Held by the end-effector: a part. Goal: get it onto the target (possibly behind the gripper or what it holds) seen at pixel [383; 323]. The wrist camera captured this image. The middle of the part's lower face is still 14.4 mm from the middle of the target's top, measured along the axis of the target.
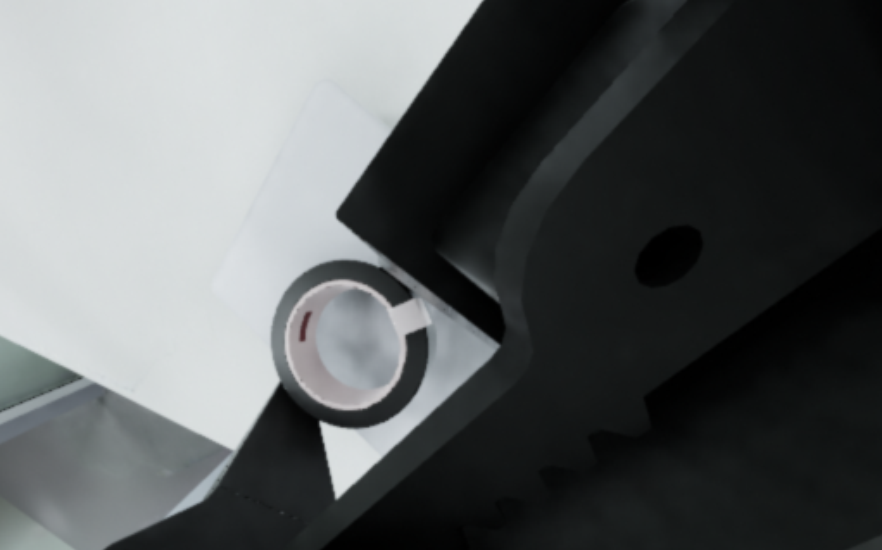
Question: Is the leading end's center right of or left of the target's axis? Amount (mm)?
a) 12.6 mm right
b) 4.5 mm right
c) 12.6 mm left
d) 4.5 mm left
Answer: d
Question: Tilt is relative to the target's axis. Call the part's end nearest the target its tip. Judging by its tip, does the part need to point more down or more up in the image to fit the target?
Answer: up
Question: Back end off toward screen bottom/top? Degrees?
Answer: Toward screen top, 13°
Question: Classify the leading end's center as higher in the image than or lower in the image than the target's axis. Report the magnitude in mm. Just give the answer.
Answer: lower, 2.4 mm
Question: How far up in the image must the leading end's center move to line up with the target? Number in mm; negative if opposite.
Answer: 2.4
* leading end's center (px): (361, 339)
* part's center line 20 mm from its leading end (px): (340, 346)
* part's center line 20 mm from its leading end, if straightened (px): (341, 360)
